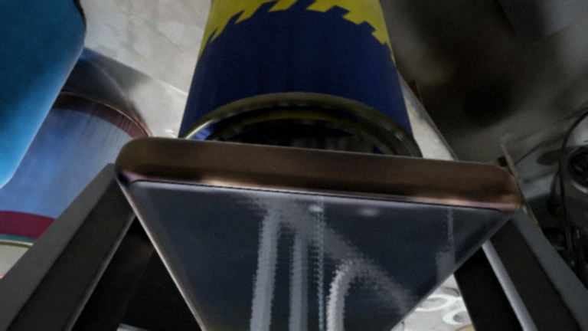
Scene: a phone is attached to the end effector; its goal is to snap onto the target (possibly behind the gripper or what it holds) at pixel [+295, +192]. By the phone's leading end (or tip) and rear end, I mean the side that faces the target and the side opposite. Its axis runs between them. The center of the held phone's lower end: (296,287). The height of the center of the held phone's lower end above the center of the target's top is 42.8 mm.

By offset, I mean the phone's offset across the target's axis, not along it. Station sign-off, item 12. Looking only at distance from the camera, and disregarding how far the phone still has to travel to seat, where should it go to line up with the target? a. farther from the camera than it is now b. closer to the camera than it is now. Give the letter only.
a

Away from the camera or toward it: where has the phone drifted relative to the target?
Toward it

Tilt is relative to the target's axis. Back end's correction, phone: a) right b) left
a

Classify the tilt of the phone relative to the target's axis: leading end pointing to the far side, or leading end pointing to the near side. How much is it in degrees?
0°

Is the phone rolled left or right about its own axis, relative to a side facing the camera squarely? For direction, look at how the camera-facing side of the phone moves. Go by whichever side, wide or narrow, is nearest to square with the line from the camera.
right

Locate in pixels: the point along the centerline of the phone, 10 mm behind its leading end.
(294,315)

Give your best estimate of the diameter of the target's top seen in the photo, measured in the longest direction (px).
260 px

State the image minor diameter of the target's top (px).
147 px

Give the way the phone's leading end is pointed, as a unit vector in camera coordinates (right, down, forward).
[0.06, -0.80, 0.60]

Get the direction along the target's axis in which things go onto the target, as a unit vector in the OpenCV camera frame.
[0.00, -0.80, 0.61]

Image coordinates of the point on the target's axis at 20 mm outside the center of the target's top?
(295,233)

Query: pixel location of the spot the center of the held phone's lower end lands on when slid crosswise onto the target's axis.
(295,289)

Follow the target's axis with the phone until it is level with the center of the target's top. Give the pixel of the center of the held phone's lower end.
(296,190)

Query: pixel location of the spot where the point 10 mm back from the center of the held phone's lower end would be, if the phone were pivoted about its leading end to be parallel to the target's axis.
(296,315)
